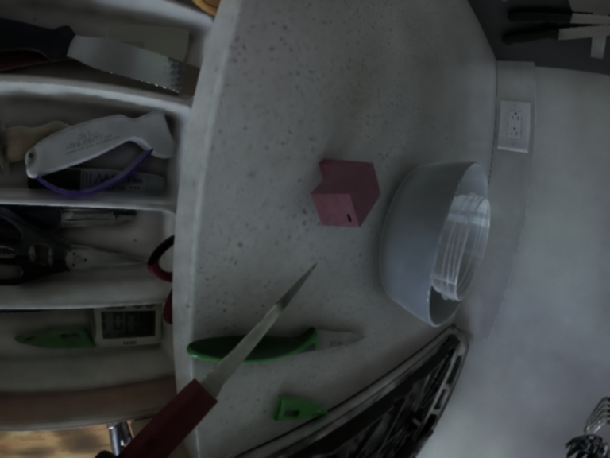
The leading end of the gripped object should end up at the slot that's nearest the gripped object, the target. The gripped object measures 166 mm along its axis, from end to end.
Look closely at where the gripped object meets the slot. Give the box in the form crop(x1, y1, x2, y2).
crop(240, 180, 390, 330)
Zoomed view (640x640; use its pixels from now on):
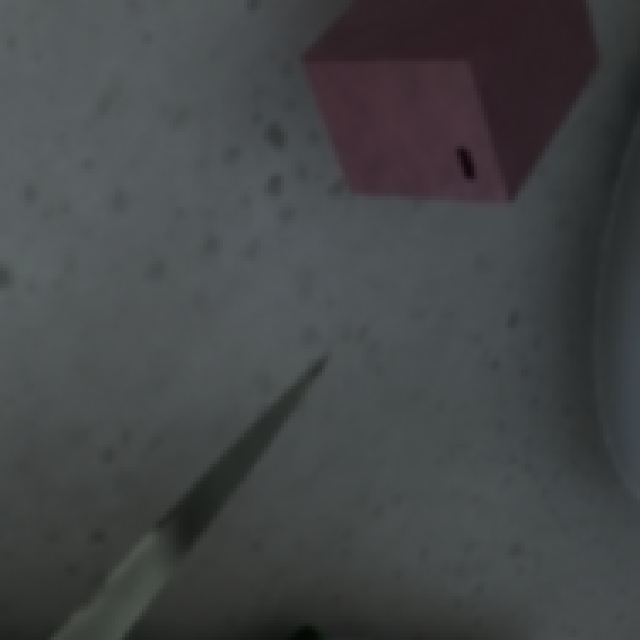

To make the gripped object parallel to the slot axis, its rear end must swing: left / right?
right

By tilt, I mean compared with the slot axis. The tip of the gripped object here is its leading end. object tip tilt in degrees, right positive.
3

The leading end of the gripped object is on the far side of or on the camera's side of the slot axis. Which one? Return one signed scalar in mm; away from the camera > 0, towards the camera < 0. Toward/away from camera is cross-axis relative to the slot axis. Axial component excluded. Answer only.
4

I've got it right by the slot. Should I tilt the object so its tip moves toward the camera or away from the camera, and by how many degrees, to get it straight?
Tip away from the camera, 2°

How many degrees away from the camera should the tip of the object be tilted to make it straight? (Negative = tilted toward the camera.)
2°

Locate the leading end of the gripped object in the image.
(329, 353)

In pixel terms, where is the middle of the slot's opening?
(467, 164)

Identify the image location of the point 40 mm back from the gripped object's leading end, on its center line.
(112, 612)

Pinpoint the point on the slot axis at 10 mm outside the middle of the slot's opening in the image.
(433, 210)

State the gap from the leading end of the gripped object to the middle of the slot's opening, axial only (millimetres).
33 mm

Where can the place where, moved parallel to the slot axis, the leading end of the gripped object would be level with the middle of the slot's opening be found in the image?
(452, 182)

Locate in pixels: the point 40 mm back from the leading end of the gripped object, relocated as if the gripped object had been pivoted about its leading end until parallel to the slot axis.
(129, 621)
